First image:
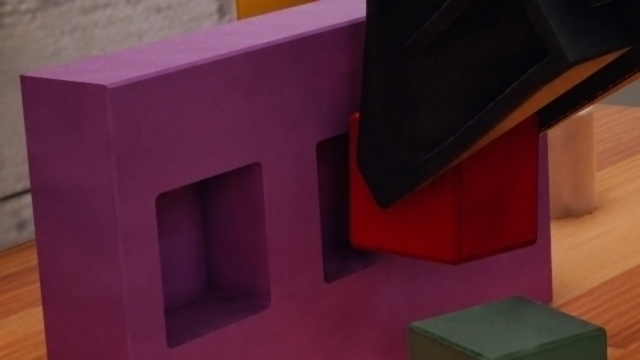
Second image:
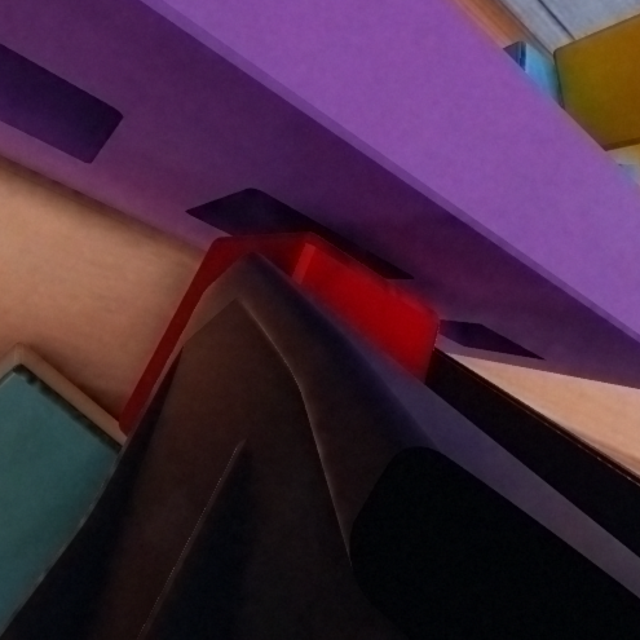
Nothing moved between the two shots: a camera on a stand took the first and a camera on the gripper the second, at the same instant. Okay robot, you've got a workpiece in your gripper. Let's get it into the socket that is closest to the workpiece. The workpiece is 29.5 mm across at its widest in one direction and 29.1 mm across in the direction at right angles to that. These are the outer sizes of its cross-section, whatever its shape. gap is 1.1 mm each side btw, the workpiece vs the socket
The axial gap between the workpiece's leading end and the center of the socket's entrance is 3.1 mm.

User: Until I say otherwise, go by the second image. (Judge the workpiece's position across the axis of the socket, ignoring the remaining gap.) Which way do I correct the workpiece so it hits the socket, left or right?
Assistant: left
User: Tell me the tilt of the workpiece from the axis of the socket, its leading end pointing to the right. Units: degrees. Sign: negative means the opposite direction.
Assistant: 1
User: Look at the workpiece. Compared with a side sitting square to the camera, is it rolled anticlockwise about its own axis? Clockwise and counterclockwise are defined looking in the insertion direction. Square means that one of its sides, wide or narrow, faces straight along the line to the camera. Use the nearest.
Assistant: No
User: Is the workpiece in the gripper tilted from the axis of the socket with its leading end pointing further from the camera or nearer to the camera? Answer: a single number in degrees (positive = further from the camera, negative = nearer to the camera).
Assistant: 1
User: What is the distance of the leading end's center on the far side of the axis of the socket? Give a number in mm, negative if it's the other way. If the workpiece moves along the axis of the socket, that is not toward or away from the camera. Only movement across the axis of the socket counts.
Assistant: -1.9
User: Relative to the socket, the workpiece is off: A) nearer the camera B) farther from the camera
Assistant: A
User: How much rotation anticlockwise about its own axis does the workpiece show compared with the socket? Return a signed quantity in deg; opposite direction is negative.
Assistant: -5
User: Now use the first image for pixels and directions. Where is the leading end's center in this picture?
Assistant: [389, 172]
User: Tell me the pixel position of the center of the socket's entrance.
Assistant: [365, 197]
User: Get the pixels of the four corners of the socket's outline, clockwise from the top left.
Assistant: [315, 142], [405, 112], [412, 249], [324, 285]
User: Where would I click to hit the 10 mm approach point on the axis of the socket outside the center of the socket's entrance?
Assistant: [401, 203]
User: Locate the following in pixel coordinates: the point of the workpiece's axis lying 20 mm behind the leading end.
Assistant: [462, 182]
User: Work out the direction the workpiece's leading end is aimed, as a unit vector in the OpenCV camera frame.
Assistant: [-0.75, -0.11, 0.66]
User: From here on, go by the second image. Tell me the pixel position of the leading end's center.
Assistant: [324, 272]
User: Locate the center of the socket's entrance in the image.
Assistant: [292, 242]
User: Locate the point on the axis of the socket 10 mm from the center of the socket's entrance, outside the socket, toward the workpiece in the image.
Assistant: [269, 300]
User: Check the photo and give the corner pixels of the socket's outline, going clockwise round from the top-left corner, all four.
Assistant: [183, 211], [253, 186], [418, 279], [315, 277]
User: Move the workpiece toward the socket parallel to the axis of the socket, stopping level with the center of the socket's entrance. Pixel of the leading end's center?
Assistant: [330, 254]
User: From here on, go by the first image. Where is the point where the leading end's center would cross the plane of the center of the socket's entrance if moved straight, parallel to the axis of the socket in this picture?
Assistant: [378, 171]
